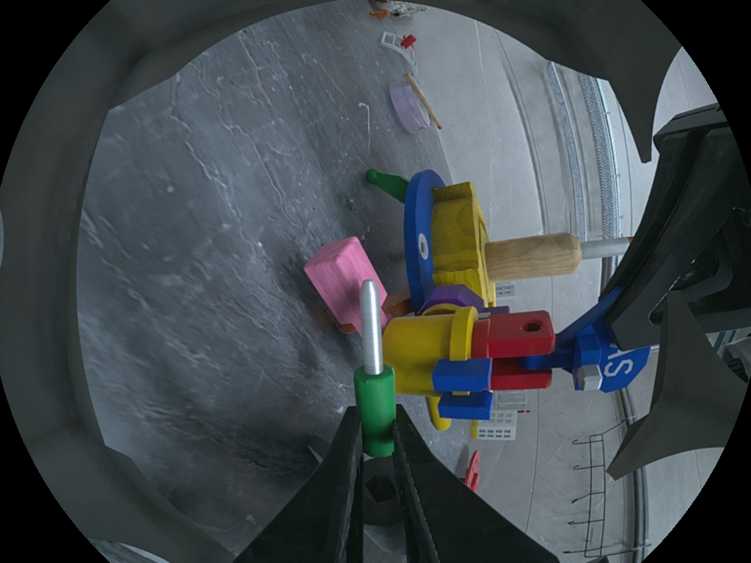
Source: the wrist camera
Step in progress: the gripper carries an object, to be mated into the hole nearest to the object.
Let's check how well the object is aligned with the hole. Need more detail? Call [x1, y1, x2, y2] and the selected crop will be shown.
[280, 363, 480, 563]
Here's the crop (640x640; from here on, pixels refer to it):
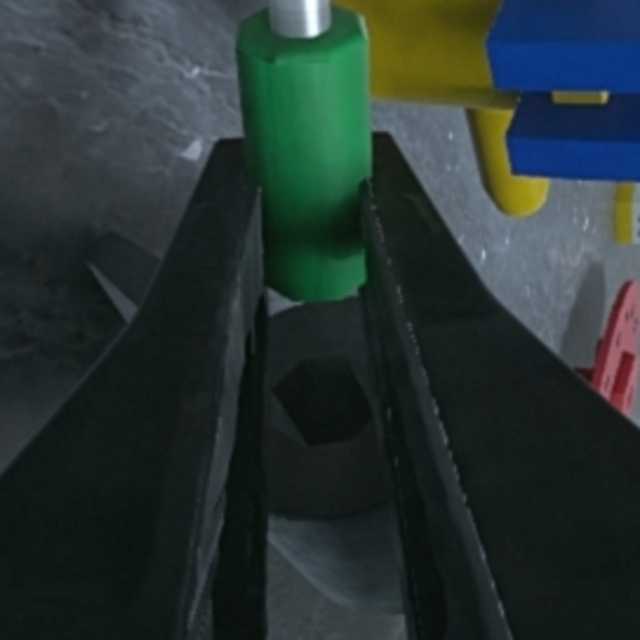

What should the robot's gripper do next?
Tilt the object's rear end 14 deg to the left and 4 deg toward the viewer, pivoting on its leading end. Shift the object 6 mm to the left. Then slide it straight in.

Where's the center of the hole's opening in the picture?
[325, 399]

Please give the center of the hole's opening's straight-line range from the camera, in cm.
12.9 cm

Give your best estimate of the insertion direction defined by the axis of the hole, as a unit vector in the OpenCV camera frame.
[0.26, 0.93, 0.26]

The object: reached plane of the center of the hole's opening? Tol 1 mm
No

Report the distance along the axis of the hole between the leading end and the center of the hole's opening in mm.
28 mm

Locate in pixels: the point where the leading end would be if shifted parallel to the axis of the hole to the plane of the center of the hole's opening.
[367, 381]

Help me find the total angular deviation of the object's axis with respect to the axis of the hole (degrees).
15 deg
